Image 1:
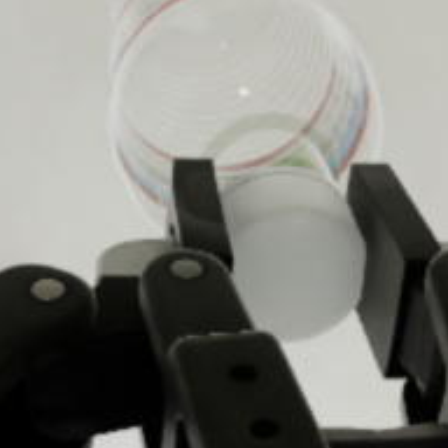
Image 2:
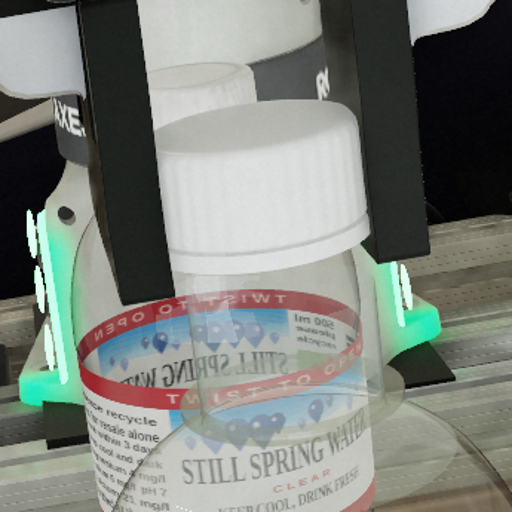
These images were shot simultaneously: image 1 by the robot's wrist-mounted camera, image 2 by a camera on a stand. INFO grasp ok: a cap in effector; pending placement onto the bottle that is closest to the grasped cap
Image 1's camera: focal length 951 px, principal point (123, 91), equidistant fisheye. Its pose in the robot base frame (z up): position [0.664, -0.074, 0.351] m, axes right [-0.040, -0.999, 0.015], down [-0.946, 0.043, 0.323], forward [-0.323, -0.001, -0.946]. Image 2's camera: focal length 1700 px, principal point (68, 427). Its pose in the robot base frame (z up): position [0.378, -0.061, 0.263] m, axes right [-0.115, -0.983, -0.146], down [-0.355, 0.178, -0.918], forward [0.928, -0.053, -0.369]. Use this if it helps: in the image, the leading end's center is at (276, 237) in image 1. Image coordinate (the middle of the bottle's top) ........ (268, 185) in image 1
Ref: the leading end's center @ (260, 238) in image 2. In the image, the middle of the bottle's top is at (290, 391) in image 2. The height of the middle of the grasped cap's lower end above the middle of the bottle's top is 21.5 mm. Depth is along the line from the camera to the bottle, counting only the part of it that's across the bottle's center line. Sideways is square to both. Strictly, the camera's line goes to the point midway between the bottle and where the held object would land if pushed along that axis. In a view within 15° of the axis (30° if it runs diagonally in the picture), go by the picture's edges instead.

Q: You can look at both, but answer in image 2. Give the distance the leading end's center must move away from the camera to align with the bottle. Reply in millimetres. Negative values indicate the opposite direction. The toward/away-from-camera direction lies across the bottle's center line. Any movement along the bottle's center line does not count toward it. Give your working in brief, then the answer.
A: Image 2: leading end at (260, 238), bottle at (290, 391)
Image 1: leading end at (276, 237), bottle at (268, 185)
Let g be the gap along the axis, d the offset away from image 2's camera, and s the offset to the right in image 2
s ≈ -1.8 mm
In image 2 it looks 19.8 mm out along the axis: 0.93 g + 0.37 d = 19.8
In image 1 it looks 9.2 mm out along the axis: 0.44 g - 0.77 d + 0.46 s = 9.2
Solving: g = 21.6 mm, d = -0.7 mm
Answer: 0.7

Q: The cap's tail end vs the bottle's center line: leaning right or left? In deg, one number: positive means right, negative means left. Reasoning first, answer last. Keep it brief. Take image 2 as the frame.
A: Leading end at (260, 238)
10 mm back along its center line: (251, 162)
If it were straight, that would be at (252, 161)
The difference has a component of 0.7 px left
At about 8.04 px/mm, that's 0.7 / 8.04 = 0.1 mm
Its tail end leans asin(0.1 / 10) = 1° that way, so its leading end points right
Answer: -1

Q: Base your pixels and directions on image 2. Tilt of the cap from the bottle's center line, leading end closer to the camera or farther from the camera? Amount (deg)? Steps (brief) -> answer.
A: Leading end at (260, 238)
10 mm back along its center line: (251, 162)
If it were straight, that would be at (252, 161)
The difference has a component of 0.1 px closer to the camera
At about 1.91 px/mm, that's 0.1 / 1.91 = 0.1 mm
Its tail end leans asin(0.1 / 10) = 1° that way, so its leading end points farther from the camera
Answer: 1 degree farther

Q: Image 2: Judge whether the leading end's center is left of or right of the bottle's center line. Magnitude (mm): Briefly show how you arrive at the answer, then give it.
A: Leading end at (260, 238), bottle at (290, 391)
Gap along the axis ≈ 21.5 mm
Pushed straight on, it lands at (277, 394)
Its miss has a component of 13.7 px left
Scale that way ≈ 7.62 px/mm
Offset = 13.7 / 7.62 = 1.8 mm
Answer: 1.8 mm left
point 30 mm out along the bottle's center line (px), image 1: (294, 258)
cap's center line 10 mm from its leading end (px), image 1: (284, 265)
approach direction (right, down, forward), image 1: [-0.02, -0.32, 0.95]
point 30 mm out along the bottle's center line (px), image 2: (267, 170)
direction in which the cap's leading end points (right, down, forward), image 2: [0.15, 0.91, 0.37]
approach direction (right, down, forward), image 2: [0.15, 0.92, 0.37]
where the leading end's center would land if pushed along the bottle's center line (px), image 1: (258, 187)
